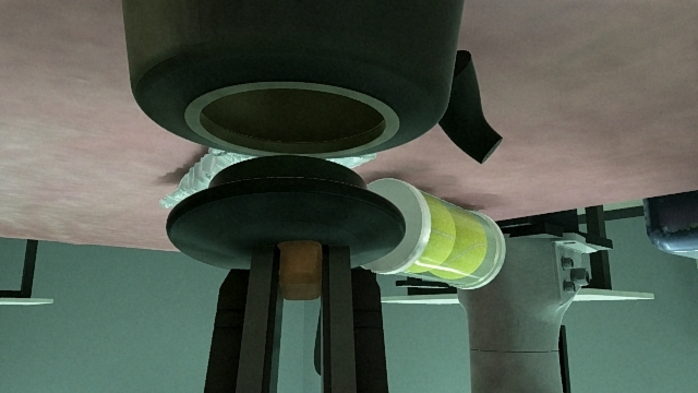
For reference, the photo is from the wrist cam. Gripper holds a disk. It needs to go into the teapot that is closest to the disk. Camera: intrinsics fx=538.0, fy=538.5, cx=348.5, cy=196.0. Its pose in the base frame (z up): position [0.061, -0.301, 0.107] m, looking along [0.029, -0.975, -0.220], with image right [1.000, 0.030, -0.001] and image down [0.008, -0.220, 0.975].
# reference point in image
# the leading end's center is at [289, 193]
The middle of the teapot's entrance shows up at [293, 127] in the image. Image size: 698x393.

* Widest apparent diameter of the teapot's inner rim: 187 px
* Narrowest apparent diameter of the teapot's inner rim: 64 px
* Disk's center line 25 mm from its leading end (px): [288, 284]
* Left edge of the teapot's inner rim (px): [199, 123]
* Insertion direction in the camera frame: [0.00, -0.98, 0.22]
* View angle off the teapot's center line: 70°
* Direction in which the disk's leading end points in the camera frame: [-0.04, -0.90, 0.43]
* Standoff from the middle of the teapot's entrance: 19 mm
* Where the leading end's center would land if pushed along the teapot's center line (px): [291, 126]
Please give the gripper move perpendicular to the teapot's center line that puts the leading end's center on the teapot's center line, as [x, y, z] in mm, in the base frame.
[0.8, -0.6, 0.0]
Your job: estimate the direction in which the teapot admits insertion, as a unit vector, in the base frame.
[0.00, 0.00, -1.00]
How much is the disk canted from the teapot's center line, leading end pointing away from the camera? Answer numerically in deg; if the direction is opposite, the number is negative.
+13
